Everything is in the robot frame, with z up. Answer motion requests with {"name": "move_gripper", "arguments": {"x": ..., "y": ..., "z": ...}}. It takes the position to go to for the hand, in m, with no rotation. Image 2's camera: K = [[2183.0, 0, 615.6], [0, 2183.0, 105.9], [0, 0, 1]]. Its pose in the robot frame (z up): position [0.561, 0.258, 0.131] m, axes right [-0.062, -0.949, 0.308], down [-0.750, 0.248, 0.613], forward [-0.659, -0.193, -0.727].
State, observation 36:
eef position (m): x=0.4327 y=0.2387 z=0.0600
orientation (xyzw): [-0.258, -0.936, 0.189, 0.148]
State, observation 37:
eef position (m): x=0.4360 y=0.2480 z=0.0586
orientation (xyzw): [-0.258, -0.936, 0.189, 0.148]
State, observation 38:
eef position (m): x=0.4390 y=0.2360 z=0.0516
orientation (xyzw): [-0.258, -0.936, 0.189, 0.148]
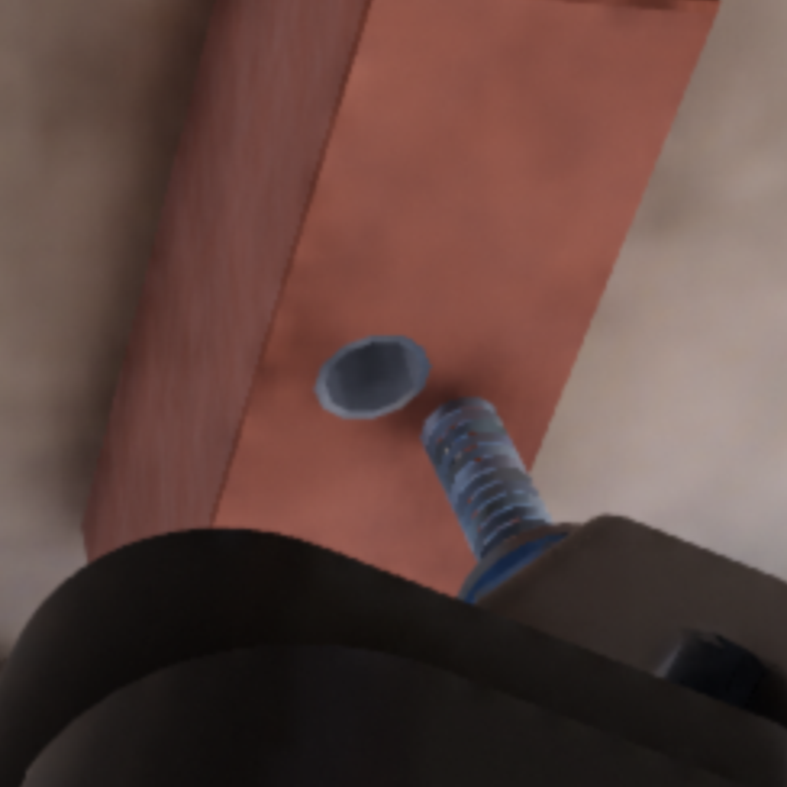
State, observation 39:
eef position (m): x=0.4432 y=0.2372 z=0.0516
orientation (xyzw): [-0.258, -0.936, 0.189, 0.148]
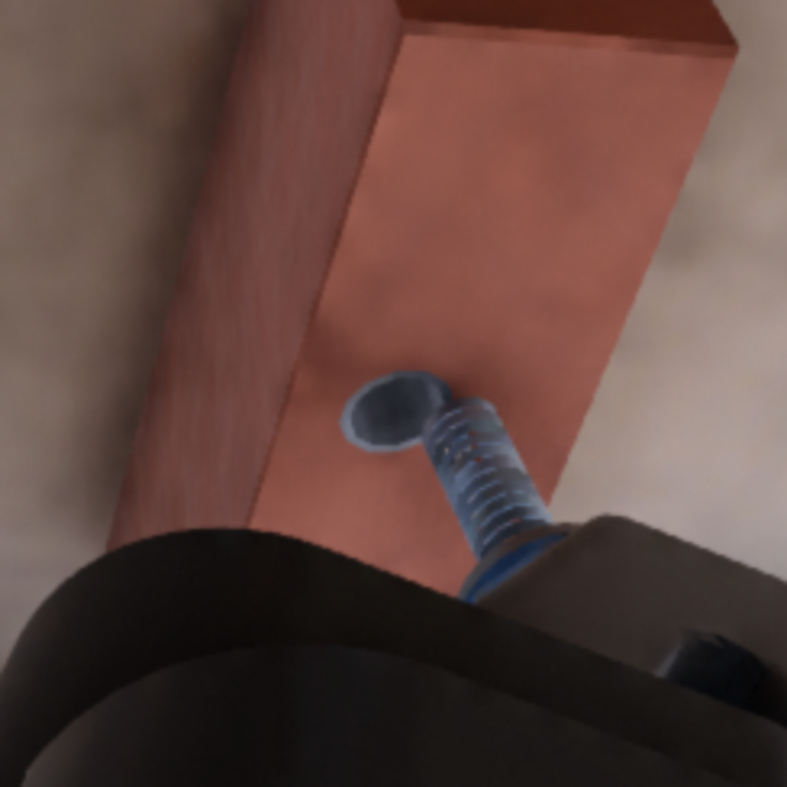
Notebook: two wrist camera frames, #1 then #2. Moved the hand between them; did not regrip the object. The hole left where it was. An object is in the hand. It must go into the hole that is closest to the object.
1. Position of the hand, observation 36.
x=0.4327 y=0.2387 z=0.0600

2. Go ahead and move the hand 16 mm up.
{"name": "move_gripper", "arguments": {"x": 0.4432, "y": 0.2372, "z": 0.0676}}

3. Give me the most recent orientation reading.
[-0.258, -0.936, 0.189, 0.148]
